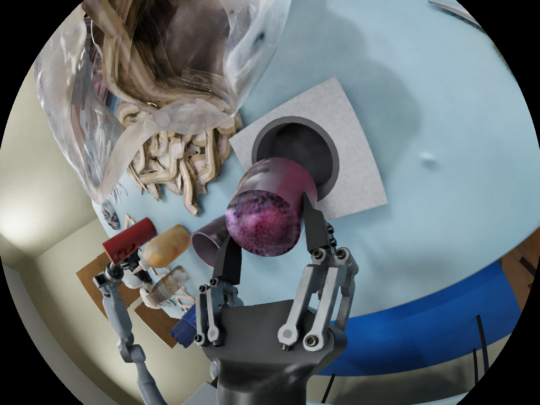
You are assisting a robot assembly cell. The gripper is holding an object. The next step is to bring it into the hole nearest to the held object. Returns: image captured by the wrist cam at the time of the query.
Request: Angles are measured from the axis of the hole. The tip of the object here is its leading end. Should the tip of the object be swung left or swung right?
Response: It should be swung right.
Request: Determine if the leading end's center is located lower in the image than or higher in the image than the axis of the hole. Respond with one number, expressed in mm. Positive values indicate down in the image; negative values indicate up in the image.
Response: 32.6
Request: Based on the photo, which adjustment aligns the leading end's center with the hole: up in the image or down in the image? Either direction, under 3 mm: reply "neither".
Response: Up
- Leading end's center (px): x=277, y=196
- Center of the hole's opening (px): x=292, y=163
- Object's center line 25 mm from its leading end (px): x=272, y=206
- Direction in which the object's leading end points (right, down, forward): [0.25, -0.42, 0.87]
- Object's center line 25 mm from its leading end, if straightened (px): x=266, y=206
